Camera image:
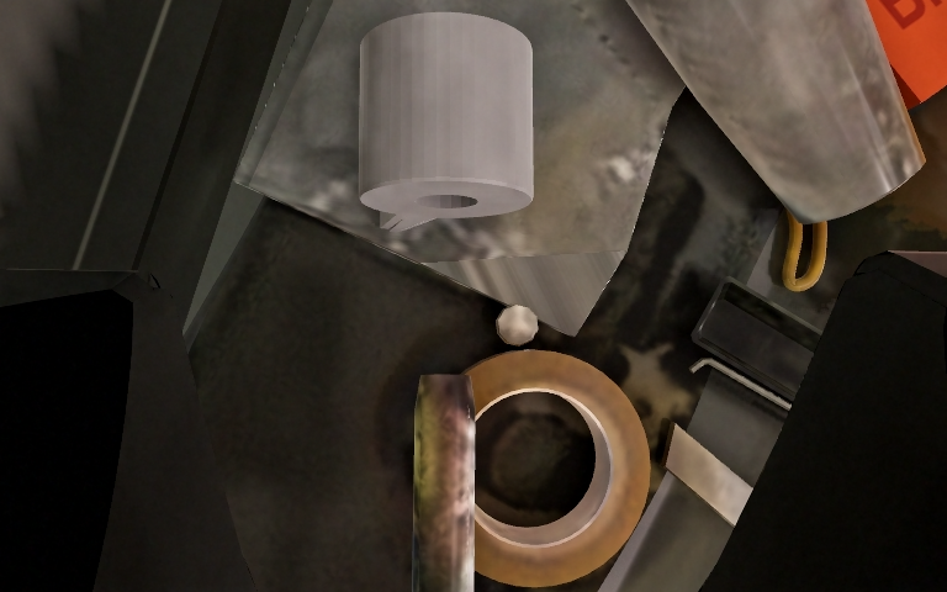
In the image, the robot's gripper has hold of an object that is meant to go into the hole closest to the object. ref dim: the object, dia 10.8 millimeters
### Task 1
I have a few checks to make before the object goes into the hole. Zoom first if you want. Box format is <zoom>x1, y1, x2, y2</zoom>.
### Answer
<zoom>110, 22, 680, 592</zoom>
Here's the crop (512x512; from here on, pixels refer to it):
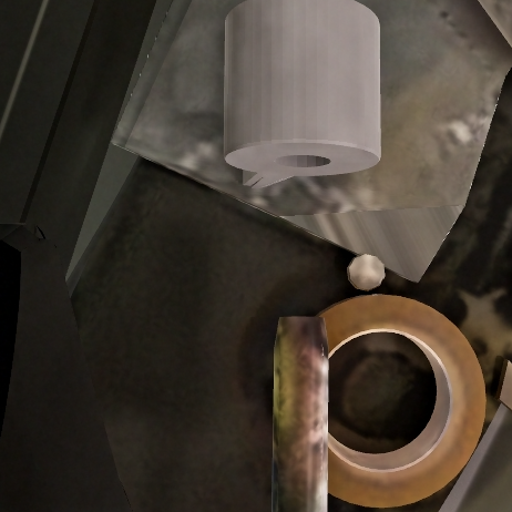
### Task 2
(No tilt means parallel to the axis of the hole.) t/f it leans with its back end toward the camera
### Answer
true
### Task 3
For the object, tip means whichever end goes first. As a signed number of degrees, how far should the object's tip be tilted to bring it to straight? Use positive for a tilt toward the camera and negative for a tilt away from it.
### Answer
+5°
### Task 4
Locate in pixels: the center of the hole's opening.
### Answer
(302, 161)
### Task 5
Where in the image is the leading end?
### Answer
(301, 317)
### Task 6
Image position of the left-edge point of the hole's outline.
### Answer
(273, 161)
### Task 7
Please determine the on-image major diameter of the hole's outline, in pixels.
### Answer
57 px
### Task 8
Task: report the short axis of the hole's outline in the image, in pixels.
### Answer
12 px
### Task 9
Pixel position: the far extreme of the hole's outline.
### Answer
(302, 167)
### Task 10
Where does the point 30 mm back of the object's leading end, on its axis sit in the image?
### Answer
(299, 474)
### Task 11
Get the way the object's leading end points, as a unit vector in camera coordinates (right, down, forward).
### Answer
[0.01, -0.99, 0.17]
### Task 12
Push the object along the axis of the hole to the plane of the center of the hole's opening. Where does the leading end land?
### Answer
(302, 158)
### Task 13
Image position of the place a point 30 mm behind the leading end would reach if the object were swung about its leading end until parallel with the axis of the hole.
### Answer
(301, 471)
